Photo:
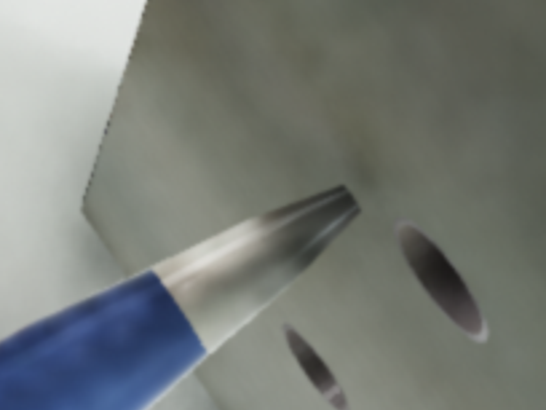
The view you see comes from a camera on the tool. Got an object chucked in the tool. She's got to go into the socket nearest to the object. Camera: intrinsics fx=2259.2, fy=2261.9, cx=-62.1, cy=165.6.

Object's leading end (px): (351, 198)
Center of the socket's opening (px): (439, 279)
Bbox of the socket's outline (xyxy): [399, 224, 482, 334]
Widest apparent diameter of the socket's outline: 134 px
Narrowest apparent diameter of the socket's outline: 35 px
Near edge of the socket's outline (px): (455, 270)
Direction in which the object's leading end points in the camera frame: [0.84, -0.55, -0.01]
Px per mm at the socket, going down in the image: 14.2
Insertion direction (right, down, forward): [0.83, -0.55, 0.11]
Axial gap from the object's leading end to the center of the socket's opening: 1.4 mm
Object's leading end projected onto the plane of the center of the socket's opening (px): (367, 187)
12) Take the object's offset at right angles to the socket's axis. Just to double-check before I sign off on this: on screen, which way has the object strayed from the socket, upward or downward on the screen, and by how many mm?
Upward, 8.3 mm
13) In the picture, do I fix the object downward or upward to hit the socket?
Fix it downward in the picture.
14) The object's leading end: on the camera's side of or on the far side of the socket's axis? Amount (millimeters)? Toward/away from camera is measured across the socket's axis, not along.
Far side, 1.6 mm
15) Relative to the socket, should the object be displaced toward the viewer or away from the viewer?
Toward the viewer
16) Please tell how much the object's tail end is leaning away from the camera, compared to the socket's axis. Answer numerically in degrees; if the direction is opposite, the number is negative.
7
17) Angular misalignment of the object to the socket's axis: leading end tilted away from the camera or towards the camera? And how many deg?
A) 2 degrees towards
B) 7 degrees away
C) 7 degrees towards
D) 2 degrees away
C
